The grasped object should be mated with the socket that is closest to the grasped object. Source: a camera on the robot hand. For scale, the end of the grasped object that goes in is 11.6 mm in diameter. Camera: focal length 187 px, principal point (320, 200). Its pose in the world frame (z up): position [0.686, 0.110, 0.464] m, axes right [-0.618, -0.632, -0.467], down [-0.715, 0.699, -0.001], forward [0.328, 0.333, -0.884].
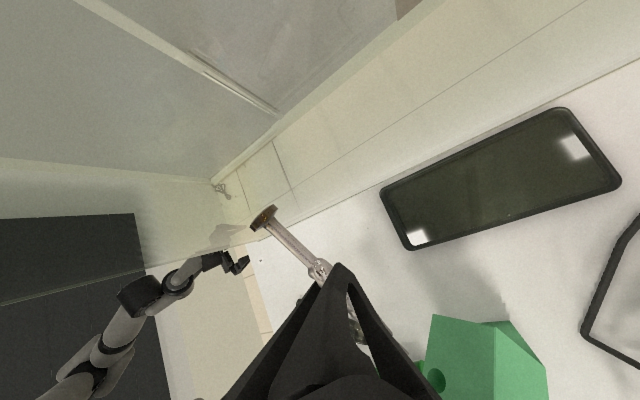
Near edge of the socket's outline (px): (445, 387)
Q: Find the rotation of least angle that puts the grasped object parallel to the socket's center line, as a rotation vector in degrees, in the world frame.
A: [-2, -6, 3]
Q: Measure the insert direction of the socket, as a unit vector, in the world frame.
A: [-0.87, 0.00, -0.49]
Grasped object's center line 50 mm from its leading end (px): (352, 302)
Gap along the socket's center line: 29.0 mm
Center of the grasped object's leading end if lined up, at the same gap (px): (405, 358)
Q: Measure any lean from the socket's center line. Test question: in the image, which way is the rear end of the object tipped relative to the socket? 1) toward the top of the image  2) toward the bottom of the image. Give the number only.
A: 1
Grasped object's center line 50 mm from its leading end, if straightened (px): (349, 311)
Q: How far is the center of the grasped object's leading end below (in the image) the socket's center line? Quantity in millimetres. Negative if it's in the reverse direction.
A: -3.1
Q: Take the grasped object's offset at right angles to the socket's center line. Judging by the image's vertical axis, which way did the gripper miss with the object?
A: Up
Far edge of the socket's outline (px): (427, 374)
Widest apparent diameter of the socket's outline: 26 px
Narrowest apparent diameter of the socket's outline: 18 px
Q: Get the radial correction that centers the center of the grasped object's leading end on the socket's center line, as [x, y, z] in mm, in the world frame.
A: [-0.8, 2.7, 1.5]
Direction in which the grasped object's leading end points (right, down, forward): [0.71, 0.70, 0.08]
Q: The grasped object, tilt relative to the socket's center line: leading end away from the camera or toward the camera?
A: Toward
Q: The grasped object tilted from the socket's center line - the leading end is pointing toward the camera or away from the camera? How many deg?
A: Toward, 2°
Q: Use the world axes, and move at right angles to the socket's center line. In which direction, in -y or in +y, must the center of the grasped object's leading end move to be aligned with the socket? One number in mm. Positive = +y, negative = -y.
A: 2.7
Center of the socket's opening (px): (436, 380)
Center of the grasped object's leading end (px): (407, 353)
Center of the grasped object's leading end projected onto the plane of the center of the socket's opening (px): (438, 375)
